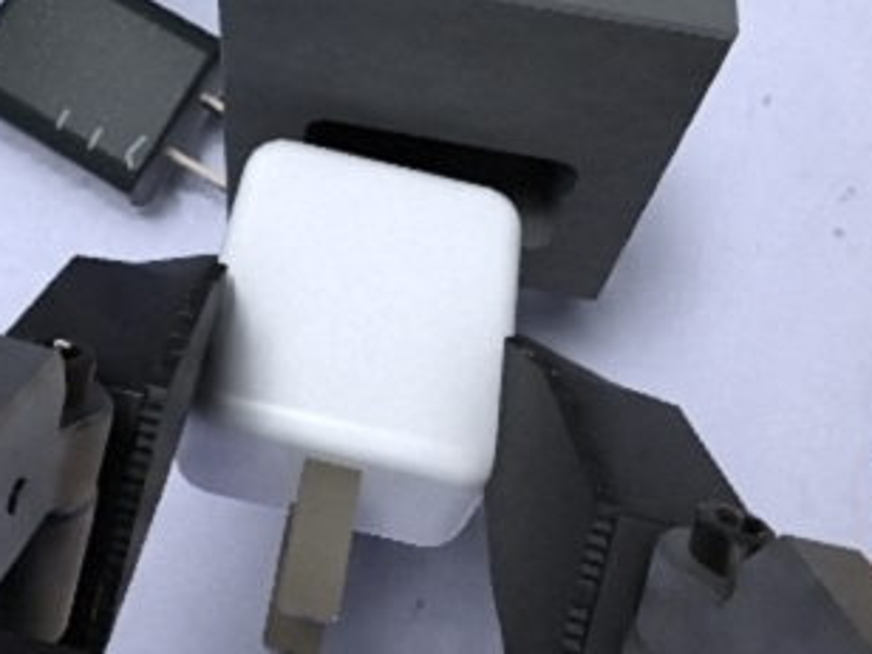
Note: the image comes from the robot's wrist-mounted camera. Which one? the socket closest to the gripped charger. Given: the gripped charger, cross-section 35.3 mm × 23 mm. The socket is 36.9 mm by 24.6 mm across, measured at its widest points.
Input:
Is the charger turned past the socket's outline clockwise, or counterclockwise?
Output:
clockwise
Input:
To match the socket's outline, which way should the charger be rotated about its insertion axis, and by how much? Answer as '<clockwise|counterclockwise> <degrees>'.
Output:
counterclockwise 5
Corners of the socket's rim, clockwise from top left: [305, 115], [583, 165], [546, 251], [299, 206]
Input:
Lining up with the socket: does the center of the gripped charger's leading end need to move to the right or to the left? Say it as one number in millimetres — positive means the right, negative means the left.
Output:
7
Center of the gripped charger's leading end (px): [377, 204]
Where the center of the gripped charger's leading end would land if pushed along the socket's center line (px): [384, 159]
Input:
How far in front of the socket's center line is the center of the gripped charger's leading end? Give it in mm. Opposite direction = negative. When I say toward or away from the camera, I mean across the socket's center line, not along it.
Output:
5
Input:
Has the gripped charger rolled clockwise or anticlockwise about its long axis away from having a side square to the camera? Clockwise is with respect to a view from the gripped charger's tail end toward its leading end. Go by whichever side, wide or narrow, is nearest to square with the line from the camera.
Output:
Clockwise
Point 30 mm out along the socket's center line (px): [402, 399]
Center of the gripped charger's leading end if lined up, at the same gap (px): [425, 231]
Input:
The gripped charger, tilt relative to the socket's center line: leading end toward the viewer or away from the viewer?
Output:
Away
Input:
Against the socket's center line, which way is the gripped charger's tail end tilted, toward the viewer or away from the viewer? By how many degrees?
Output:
6° toward
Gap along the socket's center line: 7 mm
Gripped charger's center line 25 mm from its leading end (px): [344, 379]
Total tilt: 6°
